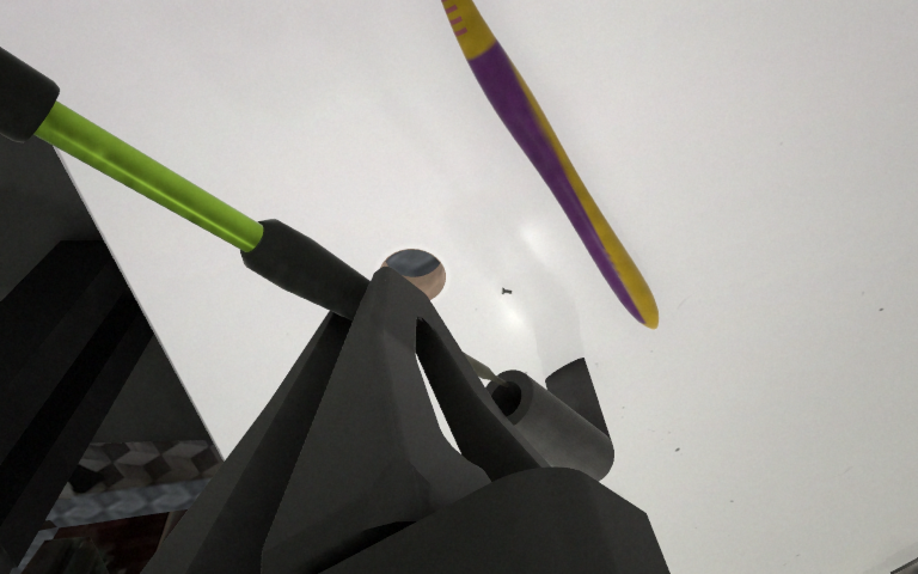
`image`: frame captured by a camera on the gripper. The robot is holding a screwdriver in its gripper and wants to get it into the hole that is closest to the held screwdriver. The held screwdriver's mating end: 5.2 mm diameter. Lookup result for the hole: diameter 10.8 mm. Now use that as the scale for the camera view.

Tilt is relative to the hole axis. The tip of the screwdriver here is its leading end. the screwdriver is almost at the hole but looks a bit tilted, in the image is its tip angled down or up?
its tip is angled up.

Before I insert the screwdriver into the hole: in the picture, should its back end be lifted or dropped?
Lifted

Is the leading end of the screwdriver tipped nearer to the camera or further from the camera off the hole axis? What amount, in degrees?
5° further

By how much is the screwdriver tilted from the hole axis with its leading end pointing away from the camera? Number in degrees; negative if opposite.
5

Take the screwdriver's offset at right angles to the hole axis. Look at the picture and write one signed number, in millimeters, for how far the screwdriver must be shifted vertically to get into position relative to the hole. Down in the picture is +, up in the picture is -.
+3 mm

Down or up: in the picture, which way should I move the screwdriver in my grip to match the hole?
down
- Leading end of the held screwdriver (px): [508, 386]
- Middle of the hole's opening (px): [505, 399]
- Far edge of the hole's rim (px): [493, 390]
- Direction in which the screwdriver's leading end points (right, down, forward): [0.59, 0.42, 0.69]
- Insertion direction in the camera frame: [0.61, 0.50, 0.62]
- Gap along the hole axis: 0.2 cm
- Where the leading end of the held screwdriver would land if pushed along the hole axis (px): [512, 388]
